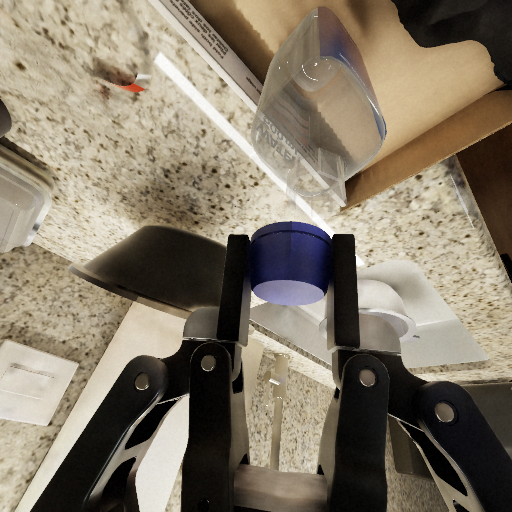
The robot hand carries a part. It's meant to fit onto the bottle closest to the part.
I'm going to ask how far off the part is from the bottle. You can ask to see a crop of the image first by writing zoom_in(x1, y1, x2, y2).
zoom_in(200, 140, 390, 330)
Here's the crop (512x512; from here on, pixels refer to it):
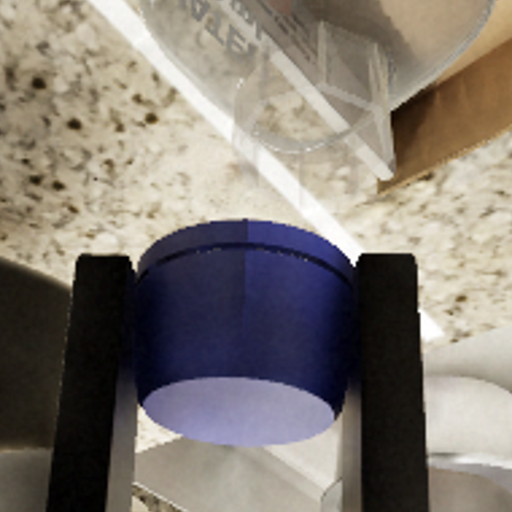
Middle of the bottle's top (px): (311, 152)
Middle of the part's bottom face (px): (243, 276)
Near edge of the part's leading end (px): (241, 211)
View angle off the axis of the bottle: 39.3°
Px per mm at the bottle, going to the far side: 4.9
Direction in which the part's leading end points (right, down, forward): [0.10, -0.88, 0.47]
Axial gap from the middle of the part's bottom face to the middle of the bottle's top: 25 mm
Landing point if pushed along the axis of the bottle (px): (251, 163)
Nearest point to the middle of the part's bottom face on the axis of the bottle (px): (311, 267)
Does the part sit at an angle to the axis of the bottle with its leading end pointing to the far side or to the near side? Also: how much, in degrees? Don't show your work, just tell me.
Near side, 9.9°
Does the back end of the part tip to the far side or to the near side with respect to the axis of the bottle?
Far side
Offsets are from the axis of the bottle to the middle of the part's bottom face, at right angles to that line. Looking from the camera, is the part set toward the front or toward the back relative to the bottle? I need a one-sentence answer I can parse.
It is set toward the back.
